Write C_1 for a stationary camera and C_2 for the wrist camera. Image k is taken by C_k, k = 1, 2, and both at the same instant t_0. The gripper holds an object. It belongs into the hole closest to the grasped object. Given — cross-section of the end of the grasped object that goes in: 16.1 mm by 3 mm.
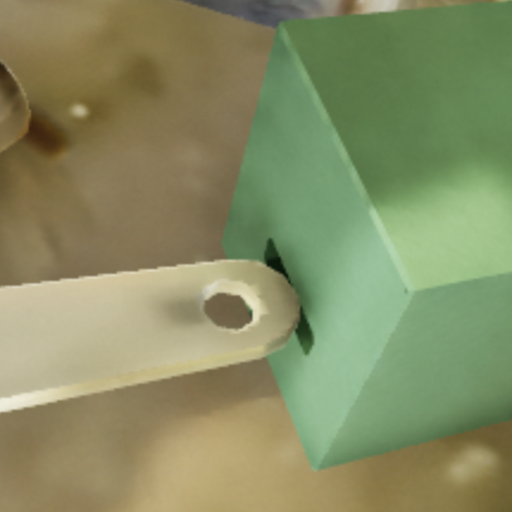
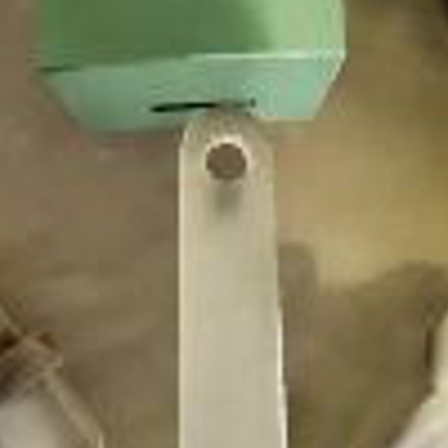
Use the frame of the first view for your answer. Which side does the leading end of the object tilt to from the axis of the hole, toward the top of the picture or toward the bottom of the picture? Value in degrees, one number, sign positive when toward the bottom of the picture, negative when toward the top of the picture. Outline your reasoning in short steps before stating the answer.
Leading end at (296, 299)
30 mm back along its center line: (80, 335)
If it were straight, that would be at (82, 340)
The difference has a component of 5.4 px toward the top of the picture
At about 7.82 px/mm, that's 5.4 / 7.82 = 0.7 mm
Its tail end leans asin(0.7 / 30) = 1° that way, so its leading end points toward the bottom of the picture
Answer: 1

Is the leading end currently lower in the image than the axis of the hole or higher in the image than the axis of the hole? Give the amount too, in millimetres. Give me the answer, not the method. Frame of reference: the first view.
lower, 0.7 mm

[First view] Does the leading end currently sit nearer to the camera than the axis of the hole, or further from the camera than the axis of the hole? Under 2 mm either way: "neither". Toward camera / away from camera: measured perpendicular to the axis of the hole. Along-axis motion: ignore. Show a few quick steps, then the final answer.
The first view: leading end at (296, 299), hole at (288, 295)
The second view: leading end at (224, 105), hole at (203, 105)
Let g be the gap along the axis, d the offset away from the first view's camera, and s the offset downward in the first view
s ≈ 0.7 mm
In the first view it looks -1.0 mm out along the axis: 0.93 g + 0.37 d = -1.0
In the second view it looks 3.5 mm across the axis (right is positive): -0.51 d + 0.86 s = 3.5
Solving: g = 1.2 mm, d = -5.7 mm
Answer: nearer
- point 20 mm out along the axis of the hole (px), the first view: (154, 321)
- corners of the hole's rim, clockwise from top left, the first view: (270, 234), (315, 339), (306, 359), (263, 256)
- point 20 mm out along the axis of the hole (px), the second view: (209, 218)
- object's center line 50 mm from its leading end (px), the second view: (232, 399)
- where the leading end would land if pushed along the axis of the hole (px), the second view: (224, 98)
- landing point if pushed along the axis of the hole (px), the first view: (303, 298)

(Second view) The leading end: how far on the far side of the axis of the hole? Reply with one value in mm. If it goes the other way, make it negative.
-4.4

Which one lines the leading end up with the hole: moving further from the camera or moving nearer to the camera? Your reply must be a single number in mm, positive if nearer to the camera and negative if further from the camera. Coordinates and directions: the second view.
-4.4

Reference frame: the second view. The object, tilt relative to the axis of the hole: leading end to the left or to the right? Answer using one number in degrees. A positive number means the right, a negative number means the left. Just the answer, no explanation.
2

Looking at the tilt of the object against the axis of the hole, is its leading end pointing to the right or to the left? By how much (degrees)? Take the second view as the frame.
right, 2 degrees
